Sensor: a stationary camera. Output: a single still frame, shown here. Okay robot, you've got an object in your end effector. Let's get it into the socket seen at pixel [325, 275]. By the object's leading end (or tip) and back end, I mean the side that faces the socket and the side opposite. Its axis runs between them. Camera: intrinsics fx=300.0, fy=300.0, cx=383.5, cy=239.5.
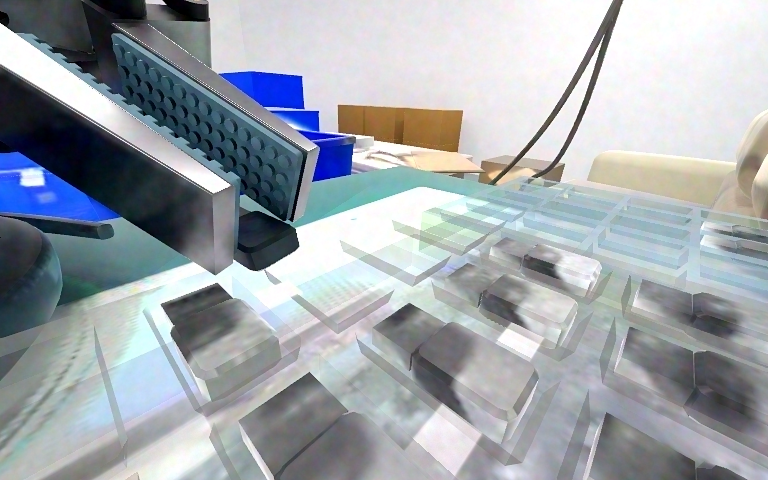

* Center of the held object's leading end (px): (250, 244)
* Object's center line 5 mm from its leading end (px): (245, 229)
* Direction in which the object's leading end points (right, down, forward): [0.04, 0.84, 0.54]
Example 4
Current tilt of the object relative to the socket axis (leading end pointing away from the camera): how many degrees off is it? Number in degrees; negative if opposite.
6
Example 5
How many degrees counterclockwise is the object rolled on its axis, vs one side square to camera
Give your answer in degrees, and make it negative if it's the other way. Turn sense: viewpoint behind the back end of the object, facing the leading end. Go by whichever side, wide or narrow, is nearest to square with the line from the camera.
23
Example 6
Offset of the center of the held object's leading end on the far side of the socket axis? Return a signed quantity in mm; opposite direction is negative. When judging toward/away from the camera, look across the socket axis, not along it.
13.3
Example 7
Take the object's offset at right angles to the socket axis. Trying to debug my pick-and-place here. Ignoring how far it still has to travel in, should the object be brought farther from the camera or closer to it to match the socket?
Closer
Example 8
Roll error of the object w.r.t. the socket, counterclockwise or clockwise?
Counterclockwise
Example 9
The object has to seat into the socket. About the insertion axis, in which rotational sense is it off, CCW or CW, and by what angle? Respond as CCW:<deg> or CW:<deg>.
CCW:5
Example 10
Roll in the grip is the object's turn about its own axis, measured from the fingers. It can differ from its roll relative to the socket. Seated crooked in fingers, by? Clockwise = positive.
+11°
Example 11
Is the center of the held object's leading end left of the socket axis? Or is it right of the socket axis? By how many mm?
Left, 18.4 mm
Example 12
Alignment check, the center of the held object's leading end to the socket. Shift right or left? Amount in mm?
Right, 18.4 mm
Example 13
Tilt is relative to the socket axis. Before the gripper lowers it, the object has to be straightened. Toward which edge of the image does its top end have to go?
Right
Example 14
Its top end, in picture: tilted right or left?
left
